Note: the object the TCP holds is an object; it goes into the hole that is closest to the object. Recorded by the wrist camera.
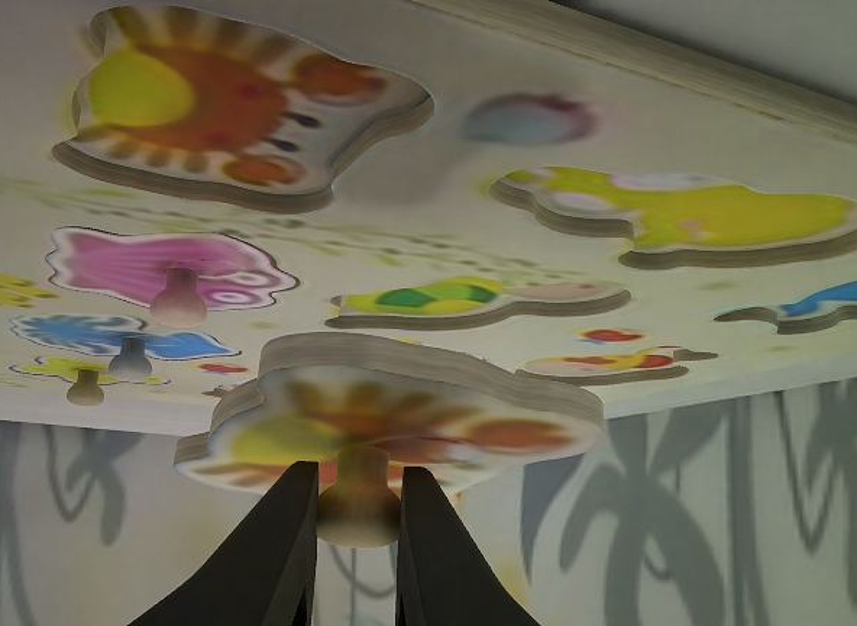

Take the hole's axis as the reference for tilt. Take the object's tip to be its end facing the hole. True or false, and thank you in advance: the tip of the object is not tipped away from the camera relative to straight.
False
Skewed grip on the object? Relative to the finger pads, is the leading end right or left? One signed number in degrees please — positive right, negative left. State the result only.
1.0
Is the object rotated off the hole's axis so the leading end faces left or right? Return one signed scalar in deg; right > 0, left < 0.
1.8
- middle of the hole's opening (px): (232, 134)
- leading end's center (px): (374, 430)
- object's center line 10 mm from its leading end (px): (369, 504)
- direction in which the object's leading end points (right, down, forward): [0.04, -0.90, 0.43]
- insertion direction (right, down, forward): [0.04, -0.97, 0.25]
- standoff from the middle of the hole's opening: 0.0413 m
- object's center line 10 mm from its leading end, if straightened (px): (370, 506)
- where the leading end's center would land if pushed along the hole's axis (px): (391, 143)
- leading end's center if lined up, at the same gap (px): (202, 421)
